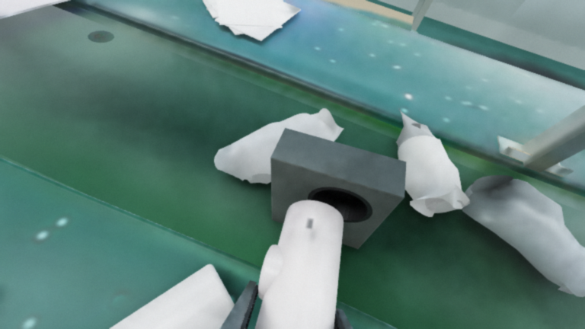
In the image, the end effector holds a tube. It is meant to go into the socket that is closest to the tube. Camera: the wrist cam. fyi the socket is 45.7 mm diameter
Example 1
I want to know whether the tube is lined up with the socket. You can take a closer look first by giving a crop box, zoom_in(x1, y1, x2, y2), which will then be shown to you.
zoom_in(160, 89, 400, 329)
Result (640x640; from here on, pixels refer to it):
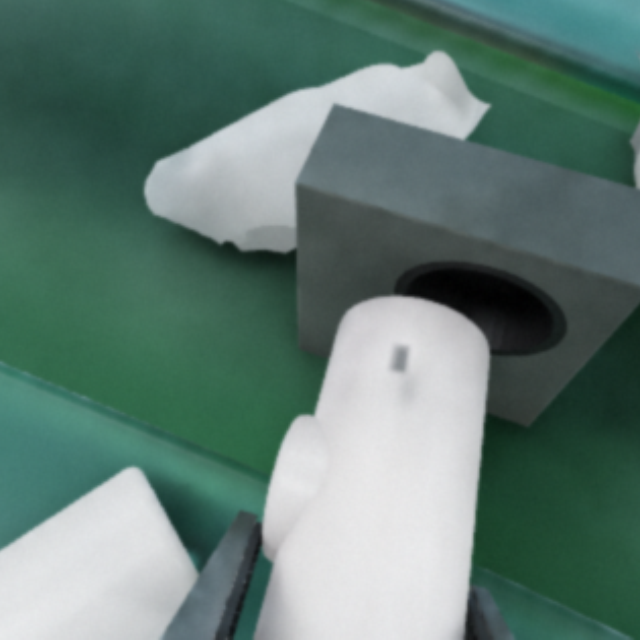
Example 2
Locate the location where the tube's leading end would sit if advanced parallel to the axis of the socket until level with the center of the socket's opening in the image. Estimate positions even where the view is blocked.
(425, 296)
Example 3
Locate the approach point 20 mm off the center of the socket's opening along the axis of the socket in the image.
(463, 371)
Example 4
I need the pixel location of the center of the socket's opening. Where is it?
(477, 312)
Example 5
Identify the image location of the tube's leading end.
(414, 335)
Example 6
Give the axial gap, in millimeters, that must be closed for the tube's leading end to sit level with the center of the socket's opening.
14 mm
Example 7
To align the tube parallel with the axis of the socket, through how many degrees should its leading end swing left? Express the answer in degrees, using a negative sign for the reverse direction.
-5
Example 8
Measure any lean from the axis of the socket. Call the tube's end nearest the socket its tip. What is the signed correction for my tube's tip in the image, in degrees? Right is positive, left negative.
5°
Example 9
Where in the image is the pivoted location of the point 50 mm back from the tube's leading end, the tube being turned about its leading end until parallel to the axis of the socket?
(364, 506)
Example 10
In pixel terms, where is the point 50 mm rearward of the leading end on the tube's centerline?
(382, 508)
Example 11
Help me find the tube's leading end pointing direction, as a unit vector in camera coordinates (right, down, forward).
[0.22, -0.73, 0.65]
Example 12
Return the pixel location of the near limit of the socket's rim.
(490, 274)
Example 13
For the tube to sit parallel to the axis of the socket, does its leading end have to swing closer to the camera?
yes
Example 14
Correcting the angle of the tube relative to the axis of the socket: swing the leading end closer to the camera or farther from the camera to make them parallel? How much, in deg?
closer, 4 deg
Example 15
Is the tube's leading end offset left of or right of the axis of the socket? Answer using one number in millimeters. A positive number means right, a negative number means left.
-16
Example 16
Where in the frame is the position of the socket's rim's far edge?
(466, 344)
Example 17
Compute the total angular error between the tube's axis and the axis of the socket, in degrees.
7 deg
